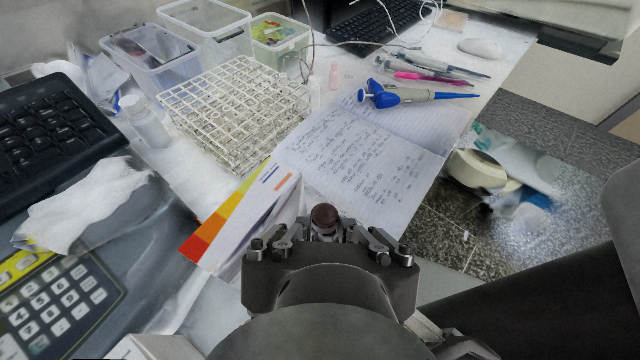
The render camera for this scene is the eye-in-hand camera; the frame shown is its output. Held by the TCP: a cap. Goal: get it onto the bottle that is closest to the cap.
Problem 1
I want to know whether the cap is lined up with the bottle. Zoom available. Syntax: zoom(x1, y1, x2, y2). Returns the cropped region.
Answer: zoom(270, 170, 370, 270)
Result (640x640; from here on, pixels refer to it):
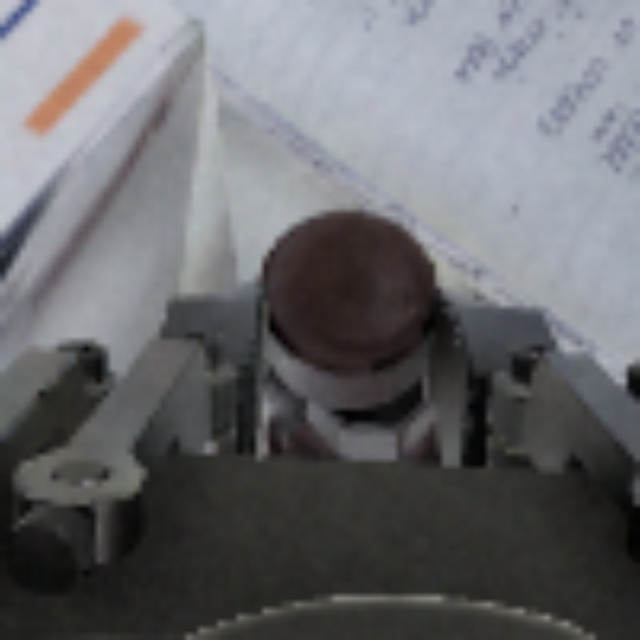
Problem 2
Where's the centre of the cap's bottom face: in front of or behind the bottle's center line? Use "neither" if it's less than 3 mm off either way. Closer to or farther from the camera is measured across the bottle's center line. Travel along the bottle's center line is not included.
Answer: neither
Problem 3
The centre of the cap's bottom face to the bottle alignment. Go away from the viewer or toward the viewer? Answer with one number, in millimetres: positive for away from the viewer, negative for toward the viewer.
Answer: -1.5
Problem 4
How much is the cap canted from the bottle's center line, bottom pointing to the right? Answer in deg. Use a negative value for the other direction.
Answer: 0
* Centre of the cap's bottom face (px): (347, 328)
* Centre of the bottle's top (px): (374, 371)
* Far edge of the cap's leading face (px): (356, 250)
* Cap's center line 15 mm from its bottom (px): (351, 286)
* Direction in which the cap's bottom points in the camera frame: [-0.02, 0.57, 0.82]
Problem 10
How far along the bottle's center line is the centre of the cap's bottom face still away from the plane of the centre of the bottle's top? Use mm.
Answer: Unclear at this size: about 0 to 24 mm. A closer look would help.
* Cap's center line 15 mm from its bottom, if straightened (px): (351, 285)
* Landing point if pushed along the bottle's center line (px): (345, 359)
